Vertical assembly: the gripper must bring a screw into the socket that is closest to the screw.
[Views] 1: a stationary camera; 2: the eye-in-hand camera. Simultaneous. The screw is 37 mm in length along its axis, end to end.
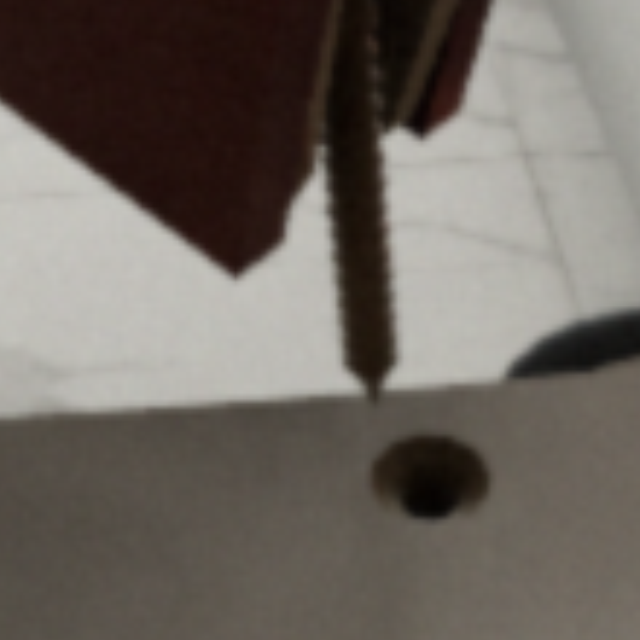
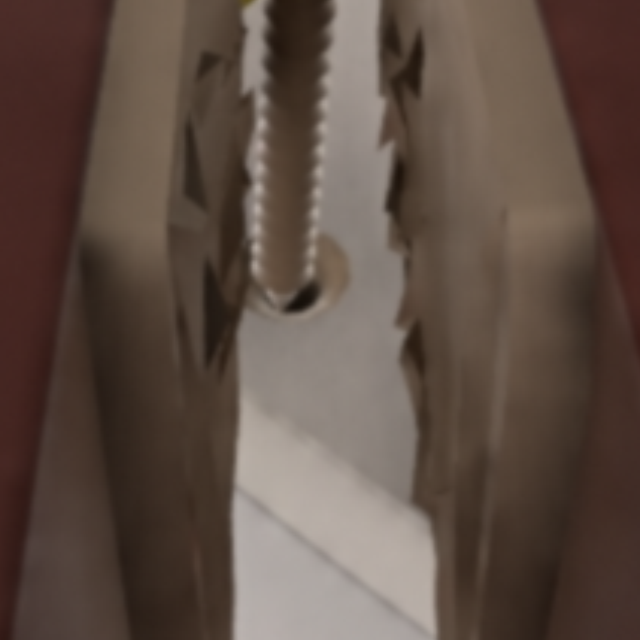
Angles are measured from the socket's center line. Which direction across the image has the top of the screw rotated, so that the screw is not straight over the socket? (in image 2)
Right

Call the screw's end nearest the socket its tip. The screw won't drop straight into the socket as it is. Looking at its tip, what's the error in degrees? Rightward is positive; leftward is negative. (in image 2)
-5°

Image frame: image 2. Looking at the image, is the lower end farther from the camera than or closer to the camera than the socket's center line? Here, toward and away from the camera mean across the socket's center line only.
closer

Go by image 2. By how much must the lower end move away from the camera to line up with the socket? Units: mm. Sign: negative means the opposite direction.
+5.1

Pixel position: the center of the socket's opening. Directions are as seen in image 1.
[430, 478]

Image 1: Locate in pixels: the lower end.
[374, 406]

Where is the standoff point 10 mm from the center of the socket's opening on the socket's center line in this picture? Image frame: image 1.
[435, 369]

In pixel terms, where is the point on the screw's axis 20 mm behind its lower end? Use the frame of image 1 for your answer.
[354, 173]

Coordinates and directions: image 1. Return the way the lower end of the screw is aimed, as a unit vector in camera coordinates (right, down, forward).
[0.04, 0.75, 0.66]

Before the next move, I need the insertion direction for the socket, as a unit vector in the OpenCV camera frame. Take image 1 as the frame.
[-0.02, 0.79, 0.61]

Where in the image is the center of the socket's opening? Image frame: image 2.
[291, 272]

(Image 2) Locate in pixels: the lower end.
[279, 315]

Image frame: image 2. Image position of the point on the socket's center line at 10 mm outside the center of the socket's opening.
[283, 175]

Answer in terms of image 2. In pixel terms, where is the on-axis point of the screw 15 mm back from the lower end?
[290, 159]

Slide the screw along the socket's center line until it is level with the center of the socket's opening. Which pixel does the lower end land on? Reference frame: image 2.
[281, 339]

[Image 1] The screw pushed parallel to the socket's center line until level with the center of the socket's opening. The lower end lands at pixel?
[374, 434]

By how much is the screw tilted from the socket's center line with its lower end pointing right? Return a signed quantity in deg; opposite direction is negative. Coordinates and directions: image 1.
+3

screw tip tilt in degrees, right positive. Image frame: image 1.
3
